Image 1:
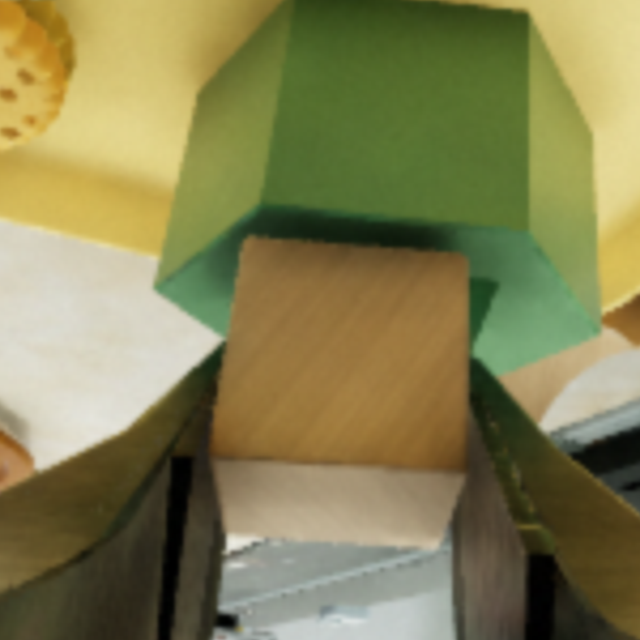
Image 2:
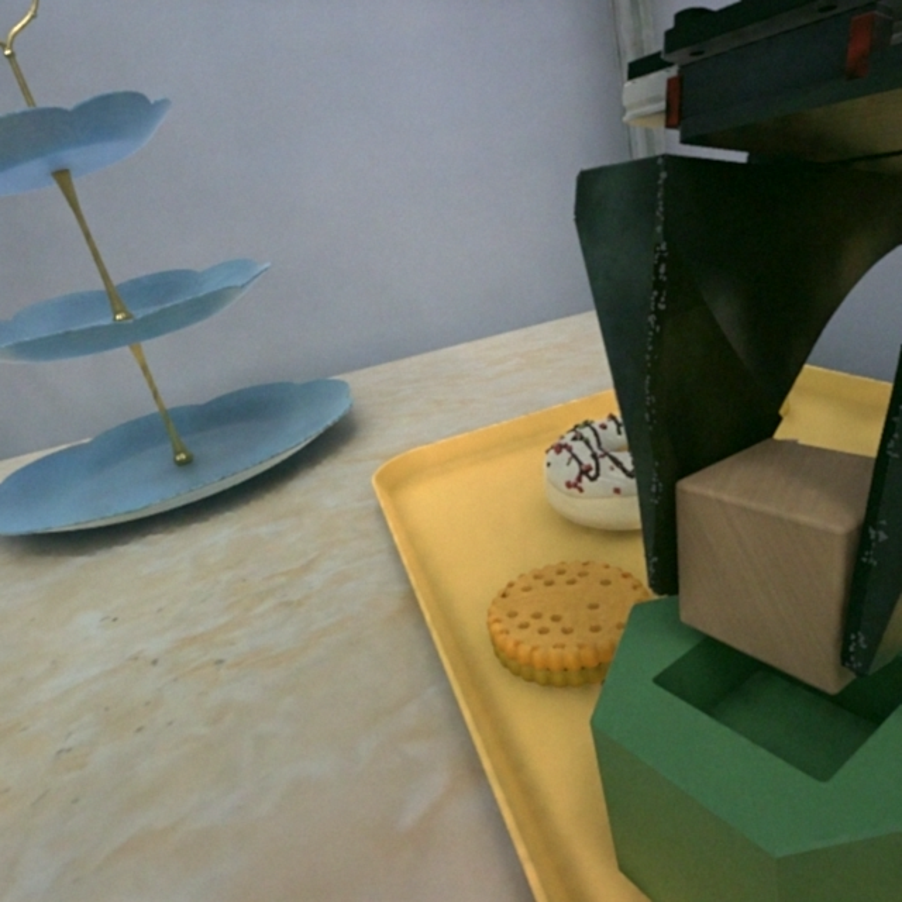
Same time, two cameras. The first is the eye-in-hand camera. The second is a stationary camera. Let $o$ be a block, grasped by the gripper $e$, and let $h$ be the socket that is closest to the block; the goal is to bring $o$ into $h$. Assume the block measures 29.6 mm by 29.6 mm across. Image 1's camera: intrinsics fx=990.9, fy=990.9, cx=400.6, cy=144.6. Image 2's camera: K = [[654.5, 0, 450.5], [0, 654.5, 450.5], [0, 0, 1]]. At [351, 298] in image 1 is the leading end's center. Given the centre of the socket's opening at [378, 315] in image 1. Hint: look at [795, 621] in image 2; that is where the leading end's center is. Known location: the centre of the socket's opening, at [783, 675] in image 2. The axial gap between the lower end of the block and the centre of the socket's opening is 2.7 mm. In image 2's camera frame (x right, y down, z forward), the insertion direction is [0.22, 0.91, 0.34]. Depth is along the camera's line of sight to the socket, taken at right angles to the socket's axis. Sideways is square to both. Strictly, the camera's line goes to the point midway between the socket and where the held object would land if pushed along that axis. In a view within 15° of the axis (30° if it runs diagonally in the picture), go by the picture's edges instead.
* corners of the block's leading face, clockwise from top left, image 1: [243, 233], [469, 250], [443, 352], [251, 338]
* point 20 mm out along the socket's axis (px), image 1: [367, 445]
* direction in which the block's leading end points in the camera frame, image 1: [0.04, -0.78, 0.62]
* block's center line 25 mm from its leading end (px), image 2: [799, 499]
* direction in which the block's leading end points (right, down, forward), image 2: [0.14, 0.94, 0.32]
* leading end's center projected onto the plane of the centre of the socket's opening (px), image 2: [796, 634]
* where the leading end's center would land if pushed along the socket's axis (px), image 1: [353, 280]
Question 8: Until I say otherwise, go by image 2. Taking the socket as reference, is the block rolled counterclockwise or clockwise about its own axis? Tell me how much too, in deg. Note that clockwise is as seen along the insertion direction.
counterclockwise, 0.6°
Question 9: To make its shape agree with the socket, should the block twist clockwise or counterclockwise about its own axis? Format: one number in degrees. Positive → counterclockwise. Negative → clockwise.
-0.6
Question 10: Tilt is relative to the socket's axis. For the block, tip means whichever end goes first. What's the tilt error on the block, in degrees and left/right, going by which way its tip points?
3.7° left
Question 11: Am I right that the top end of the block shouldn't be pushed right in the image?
Yes
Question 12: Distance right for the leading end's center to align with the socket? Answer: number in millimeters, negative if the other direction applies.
-2.5
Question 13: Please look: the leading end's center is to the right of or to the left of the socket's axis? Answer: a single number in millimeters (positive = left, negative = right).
-2.5
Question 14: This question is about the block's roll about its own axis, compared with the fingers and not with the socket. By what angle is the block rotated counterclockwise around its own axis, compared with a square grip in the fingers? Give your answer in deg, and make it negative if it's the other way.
-1.4
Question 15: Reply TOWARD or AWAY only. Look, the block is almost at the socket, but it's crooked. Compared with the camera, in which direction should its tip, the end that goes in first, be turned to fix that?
AWAY
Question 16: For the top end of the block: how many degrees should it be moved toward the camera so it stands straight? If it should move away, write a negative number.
+3.4°
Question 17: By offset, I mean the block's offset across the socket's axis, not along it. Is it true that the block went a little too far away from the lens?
Yes
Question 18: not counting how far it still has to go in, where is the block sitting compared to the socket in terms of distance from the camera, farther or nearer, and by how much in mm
farther, 11.8 mm
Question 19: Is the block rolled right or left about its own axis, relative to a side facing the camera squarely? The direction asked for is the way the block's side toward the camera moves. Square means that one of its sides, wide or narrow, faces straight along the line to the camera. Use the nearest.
left
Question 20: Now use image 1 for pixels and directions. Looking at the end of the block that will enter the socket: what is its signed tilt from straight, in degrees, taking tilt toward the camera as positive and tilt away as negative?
-4.8°
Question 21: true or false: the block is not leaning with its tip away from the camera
false
